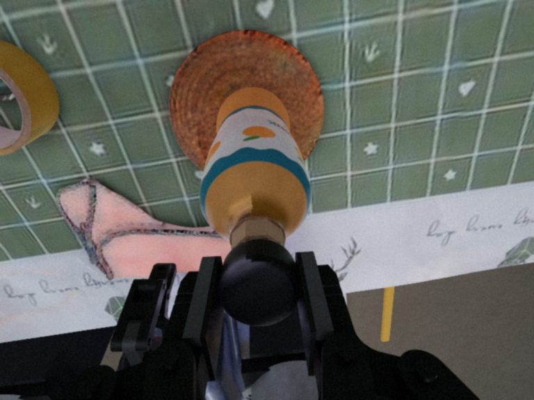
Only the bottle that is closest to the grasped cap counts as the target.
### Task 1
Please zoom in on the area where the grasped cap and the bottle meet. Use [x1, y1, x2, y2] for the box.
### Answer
[210, 220, 330, 340]
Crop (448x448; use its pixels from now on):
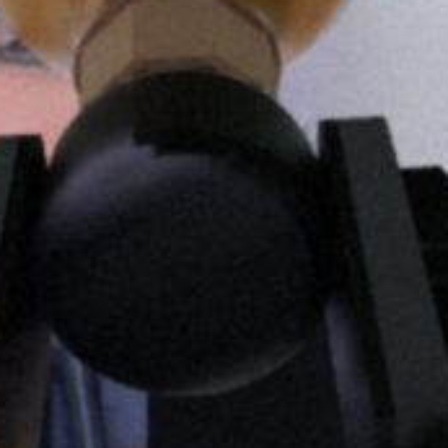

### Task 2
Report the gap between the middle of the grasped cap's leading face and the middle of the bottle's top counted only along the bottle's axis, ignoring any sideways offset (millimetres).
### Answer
7.9

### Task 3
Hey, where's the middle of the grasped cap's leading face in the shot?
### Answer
(183, 183)

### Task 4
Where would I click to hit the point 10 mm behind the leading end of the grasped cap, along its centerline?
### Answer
(183, 235)

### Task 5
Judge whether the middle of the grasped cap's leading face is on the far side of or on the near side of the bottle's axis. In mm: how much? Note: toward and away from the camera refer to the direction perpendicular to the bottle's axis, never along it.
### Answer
0.3 mm to the near side

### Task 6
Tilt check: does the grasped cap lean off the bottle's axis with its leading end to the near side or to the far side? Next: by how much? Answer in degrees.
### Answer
13° to the far side

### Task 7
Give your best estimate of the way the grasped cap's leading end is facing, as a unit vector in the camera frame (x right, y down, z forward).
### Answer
[-0.03, -0.32, 0.95]

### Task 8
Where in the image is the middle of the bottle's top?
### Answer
(179, 136)

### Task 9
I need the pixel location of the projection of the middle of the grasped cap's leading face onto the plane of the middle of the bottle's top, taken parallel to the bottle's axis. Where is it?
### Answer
(181, 135)
